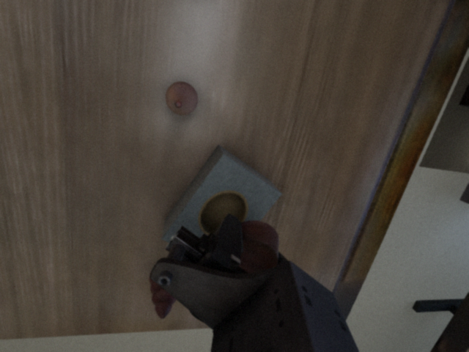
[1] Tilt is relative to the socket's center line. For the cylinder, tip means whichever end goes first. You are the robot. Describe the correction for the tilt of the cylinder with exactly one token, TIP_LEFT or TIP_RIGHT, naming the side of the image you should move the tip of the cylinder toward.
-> TIP_LEFT
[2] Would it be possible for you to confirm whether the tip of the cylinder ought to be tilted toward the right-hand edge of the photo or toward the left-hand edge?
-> It ought to be tilted toward the left-hand edge.
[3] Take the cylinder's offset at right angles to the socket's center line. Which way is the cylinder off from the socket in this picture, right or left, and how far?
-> Right, 13.8 mm
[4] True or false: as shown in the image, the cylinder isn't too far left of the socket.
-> True
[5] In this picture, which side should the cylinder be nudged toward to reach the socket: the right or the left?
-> It should be nudged toward the left.
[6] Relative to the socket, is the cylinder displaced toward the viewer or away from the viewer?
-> Away from the viewer
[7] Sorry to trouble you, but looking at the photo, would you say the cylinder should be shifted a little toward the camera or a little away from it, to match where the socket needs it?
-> toward
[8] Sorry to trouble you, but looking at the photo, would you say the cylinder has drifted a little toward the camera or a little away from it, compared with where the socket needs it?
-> away
